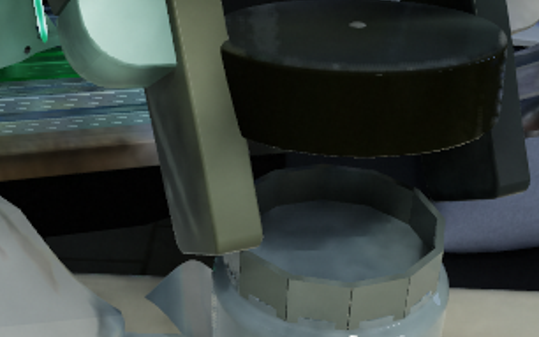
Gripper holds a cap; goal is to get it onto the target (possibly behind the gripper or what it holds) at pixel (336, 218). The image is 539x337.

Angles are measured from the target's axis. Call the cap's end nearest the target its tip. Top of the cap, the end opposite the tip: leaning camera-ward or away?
Away
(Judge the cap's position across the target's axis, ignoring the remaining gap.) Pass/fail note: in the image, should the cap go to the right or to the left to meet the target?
To the left
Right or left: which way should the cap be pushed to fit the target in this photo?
It should be pushed to the left.
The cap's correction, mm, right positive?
-1.3 mm
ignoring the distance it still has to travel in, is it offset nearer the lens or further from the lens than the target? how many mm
nearer the lens, 1.4 mm
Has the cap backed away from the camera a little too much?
No
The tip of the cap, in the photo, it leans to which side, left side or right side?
right
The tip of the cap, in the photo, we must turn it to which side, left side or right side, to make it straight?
left
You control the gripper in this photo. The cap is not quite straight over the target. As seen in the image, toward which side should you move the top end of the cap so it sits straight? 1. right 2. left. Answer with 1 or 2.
1
